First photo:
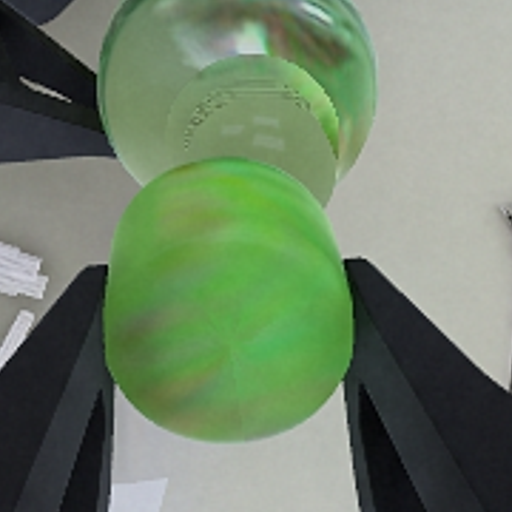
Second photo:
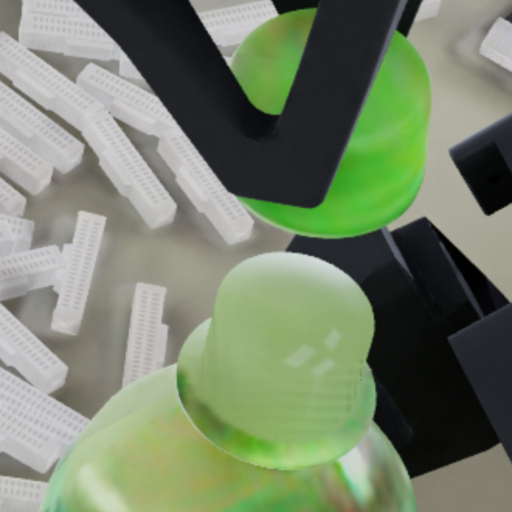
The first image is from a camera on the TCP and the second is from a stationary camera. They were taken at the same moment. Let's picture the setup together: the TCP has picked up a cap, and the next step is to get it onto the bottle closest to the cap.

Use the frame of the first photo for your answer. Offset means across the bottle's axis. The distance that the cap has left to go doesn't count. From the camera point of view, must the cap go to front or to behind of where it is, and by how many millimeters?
To front, 2.5 mm
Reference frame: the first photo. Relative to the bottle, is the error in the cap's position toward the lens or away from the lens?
Away from the lens
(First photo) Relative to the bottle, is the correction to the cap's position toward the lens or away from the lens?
Toward the lens
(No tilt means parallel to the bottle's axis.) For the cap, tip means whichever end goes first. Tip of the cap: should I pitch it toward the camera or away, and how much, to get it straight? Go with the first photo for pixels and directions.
Away, 6°
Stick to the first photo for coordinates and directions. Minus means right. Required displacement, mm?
-7.1 mm
